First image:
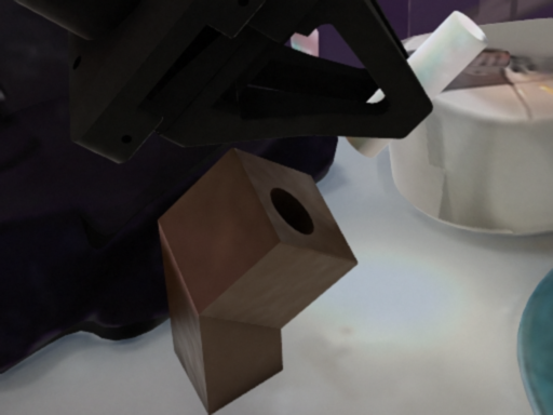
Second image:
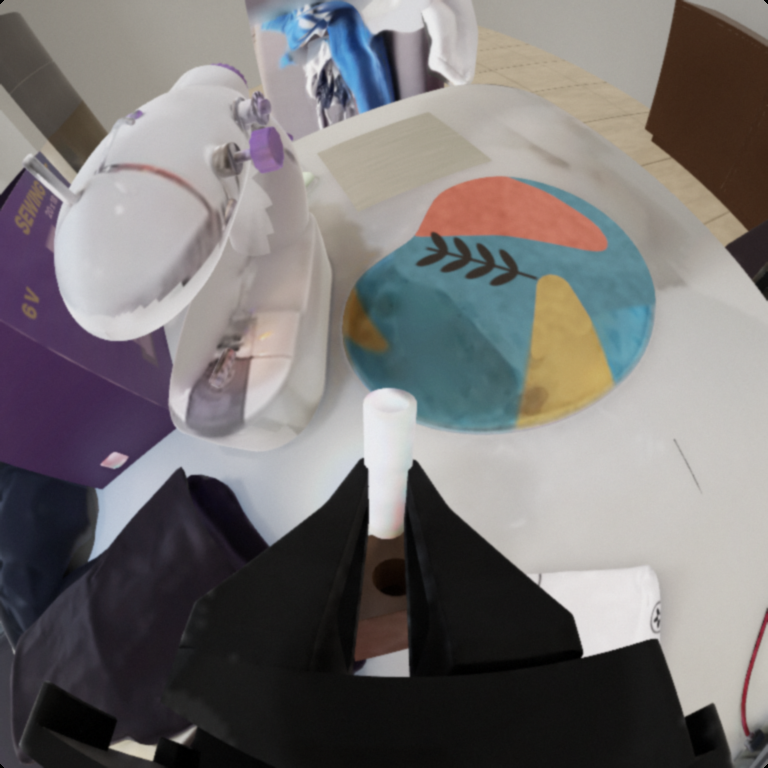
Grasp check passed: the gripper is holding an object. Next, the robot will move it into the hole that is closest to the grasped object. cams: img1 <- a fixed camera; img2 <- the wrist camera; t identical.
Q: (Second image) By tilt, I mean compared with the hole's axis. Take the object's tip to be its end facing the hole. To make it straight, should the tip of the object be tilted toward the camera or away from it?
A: The tip should be tilted 5.0° toward the camera.
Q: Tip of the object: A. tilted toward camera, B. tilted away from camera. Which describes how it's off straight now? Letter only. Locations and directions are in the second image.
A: B
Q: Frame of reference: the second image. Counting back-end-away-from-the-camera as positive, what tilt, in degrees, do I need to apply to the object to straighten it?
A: 5.0 degrees
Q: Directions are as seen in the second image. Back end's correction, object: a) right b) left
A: b
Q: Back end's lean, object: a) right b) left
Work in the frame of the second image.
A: a
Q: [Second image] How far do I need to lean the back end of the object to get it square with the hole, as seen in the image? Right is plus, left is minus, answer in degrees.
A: -1.5°
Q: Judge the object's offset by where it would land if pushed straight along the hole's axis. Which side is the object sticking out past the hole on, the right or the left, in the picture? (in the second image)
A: left
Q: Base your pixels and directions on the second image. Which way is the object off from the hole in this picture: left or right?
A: left
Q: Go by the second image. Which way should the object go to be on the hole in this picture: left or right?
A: right
